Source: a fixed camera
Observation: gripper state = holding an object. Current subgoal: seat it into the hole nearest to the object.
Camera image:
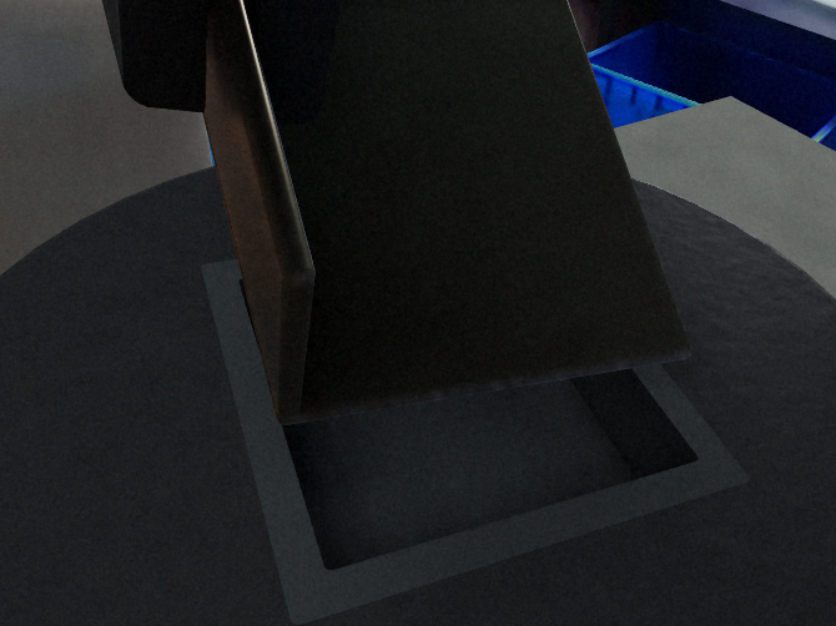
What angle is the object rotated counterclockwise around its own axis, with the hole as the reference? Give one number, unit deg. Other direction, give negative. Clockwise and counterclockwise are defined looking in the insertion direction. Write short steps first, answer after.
Across its leading end, its midline runs from [217, 177] to [618, 165]
Matched to the hole, that would run from [218, 180] to [616, 162]
So it's rolled about 1° clockwise
Answer: -1
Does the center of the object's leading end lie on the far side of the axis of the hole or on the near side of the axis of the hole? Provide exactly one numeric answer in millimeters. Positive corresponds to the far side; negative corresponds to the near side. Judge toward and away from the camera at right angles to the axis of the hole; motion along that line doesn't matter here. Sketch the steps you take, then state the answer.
Leading end at [441, 170], hole at [452, 363]
Gap along the axis ≈ 42.4 mm
Pushed straight in, it lands at [441, 362]
Its miss has a component of 0.2 px to the near side
Scale that way ≈ 3.12 px/mm
Offset = 0.2 / 3.12 = 0.1 mm
Answer: -0.1
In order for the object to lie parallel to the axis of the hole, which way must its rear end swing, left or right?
left
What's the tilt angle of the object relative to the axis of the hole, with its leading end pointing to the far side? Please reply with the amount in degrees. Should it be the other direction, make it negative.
24
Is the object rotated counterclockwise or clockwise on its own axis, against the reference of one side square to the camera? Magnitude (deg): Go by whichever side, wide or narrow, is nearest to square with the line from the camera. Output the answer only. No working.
counterclockwise, 31 degrees
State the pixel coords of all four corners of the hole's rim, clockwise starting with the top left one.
[237, 279], [530, 233], [700, 460], [325, 571]
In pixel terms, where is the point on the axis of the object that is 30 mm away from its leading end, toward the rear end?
[493, 17]
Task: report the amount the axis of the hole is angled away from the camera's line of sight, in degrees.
49 degrees
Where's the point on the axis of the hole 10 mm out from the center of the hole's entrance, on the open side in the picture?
[452, 325]
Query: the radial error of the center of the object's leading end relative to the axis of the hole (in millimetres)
2.2 mm
